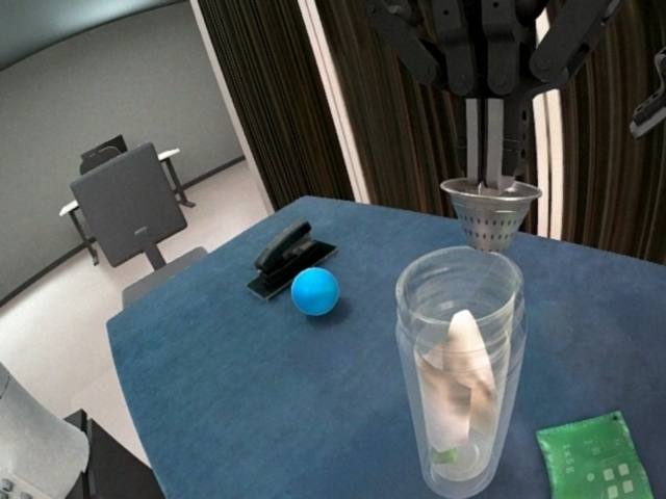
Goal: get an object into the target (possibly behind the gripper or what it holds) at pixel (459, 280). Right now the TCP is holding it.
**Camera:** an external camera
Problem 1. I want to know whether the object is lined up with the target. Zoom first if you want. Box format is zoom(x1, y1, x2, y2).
zoom(376, 100, 666, 390)
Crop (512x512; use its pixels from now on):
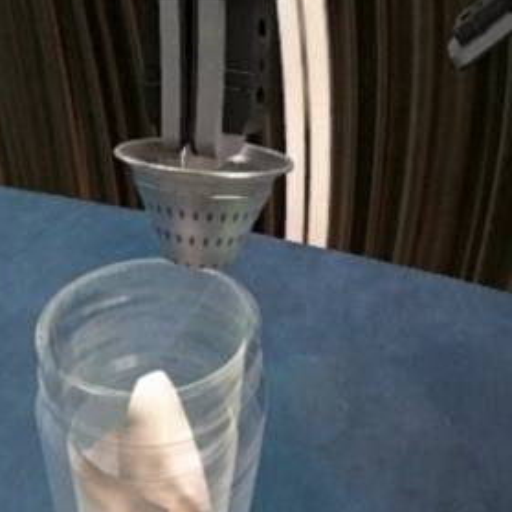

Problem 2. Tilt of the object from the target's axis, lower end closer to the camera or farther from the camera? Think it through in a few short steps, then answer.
If it were straight, the object would be seen about 58° from end-on
It's seen about 70° from end-on
Its back end leans 70 - 58 = 12° farther from the camera, so its lower end points closer to the camera
Answer: closer

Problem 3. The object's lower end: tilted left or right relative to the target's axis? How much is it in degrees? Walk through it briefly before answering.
Lower end at (197, 255)
20 mm back along its center line: (203, 180)
If it were straight, that would be at (193, 186)
The difference has a component of 10.5 px right
At about 3.87 px/mm, that's 10.5 / 3.87 = 2.7 mm
Its back end leans asin(2.7 / 20) = 8° that way, so its lower end points left
Answer: left, 8°

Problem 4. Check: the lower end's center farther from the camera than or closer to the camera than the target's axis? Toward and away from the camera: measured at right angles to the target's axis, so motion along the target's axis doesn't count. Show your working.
Lower end at (197, 255), target at (147, 318)
Gap along the axis ≈ 3.0 mm
Pushed straight in, it lands at (197, 264)
Its miss has a component of 50.8 px farther from the camera
Scale that way ≈ 2.31 px/mm
Offset = 50.8 / 2.31 = 22.0 mm
Answer: farther

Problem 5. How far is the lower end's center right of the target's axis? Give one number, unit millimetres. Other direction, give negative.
+13.6

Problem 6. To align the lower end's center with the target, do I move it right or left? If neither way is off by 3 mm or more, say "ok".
left

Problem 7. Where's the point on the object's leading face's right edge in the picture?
(235, 257)

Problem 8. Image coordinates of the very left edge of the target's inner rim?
(48, 322)

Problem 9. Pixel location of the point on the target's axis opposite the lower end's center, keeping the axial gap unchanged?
(146, 308)
